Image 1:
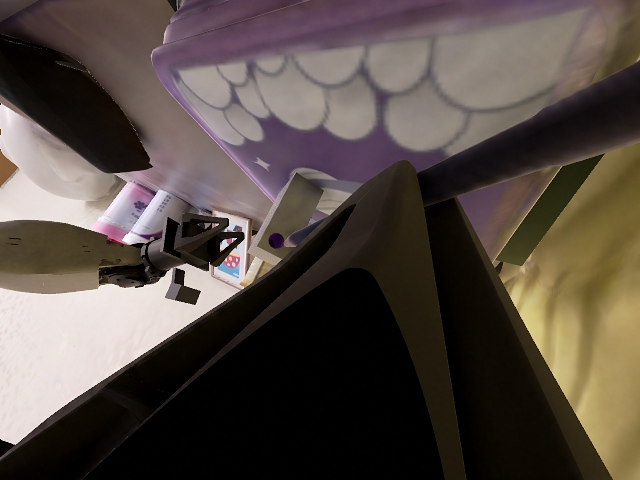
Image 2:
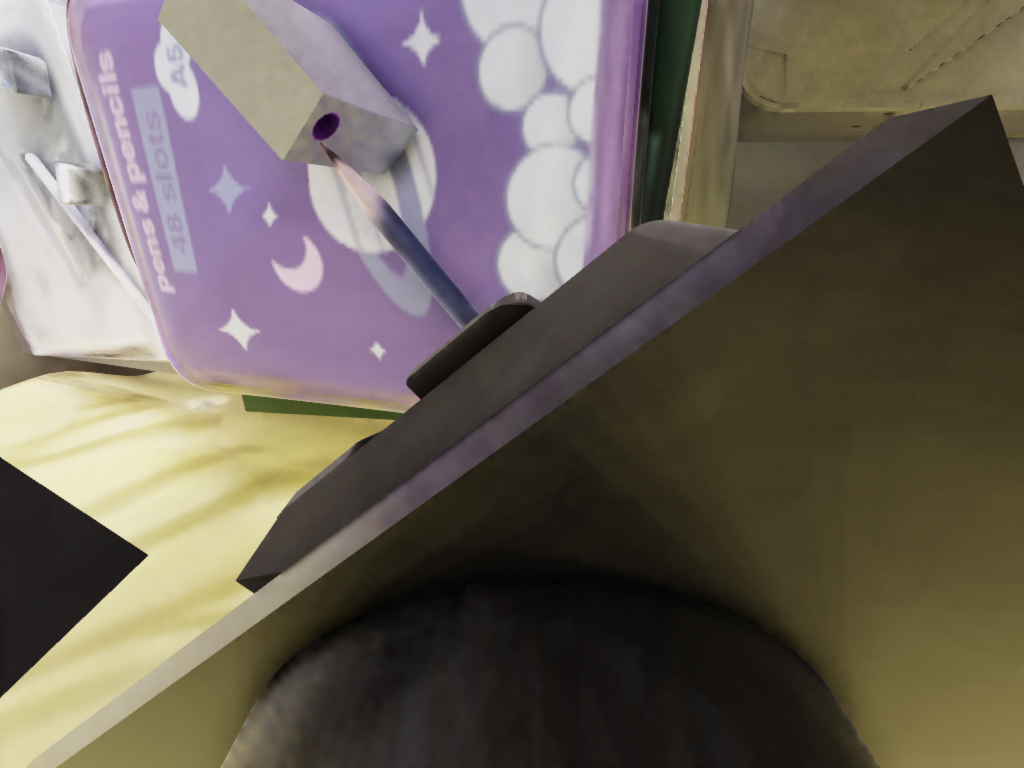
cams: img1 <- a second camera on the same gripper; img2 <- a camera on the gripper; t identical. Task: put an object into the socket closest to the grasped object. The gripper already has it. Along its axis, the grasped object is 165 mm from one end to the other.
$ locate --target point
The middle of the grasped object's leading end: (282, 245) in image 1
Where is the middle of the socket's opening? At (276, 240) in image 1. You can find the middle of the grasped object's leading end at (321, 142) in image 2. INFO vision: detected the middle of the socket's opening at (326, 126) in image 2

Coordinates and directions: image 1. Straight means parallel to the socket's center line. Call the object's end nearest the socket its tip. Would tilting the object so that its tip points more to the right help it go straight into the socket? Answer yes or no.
yes
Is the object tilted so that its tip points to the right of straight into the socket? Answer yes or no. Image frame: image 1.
no
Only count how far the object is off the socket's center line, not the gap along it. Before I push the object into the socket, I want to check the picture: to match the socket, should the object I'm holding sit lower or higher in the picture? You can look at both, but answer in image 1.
higher
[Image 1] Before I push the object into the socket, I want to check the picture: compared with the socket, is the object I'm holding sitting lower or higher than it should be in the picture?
lower
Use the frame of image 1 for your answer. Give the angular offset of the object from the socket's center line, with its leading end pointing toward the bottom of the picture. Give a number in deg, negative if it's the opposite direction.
1.4
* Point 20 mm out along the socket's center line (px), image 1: (285, 235)
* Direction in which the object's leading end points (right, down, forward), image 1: [-0.44, 0.14, 0.88]
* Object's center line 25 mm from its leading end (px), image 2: (384, 217)
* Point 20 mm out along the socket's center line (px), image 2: (377, 185)
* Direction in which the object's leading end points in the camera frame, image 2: [-0.64, -0.75, -0.16]
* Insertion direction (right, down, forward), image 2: [-0.65, -0.75, -0.11]
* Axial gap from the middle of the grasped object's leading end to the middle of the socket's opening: 1.9 mm
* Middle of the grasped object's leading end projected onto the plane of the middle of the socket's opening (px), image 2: (316, 137)
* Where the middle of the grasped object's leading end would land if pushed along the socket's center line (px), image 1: (281, 245)
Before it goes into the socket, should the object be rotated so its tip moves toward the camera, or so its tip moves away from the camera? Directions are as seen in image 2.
It should be rotated so its tip moves away from the camera.
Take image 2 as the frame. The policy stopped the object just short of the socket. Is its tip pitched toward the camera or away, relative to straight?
Its tip is pitched toward the camera.
